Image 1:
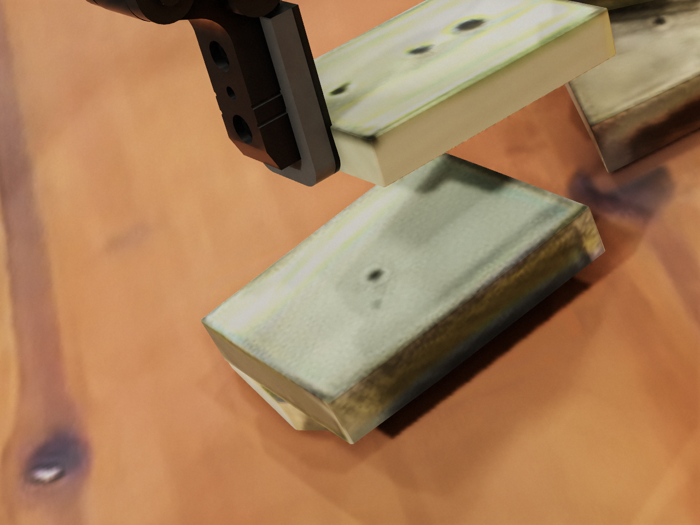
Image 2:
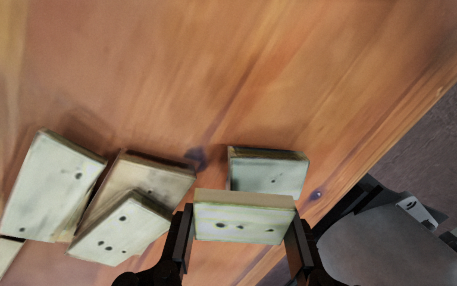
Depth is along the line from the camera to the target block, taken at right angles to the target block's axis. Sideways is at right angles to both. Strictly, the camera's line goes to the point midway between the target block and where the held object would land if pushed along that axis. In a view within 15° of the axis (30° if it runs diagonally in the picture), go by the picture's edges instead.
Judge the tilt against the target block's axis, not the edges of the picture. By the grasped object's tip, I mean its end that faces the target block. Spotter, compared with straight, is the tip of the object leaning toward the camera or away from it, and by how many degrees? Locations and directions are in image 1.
Toward the camera, 12°

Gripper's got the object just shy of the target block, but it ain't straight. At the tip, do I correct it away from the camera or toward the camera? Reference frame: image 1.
Away

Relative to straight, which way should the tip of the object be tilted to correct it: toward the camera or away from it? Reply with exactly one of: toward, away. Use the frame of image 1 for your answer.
away

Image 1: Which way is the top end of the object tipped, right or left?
It's tipped right.

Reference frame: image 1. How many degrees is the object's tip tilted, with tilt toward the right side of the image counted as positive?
-8°

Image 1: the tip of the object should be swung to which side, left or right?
right

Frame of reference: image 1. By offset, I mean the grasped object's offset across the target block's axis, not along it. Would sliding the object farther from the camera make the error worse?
Yes

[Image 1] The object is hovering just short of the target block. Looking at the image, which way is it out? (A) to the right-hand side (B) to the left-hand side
A

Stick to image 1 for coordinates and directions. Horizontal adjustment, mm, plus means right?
-24 mm
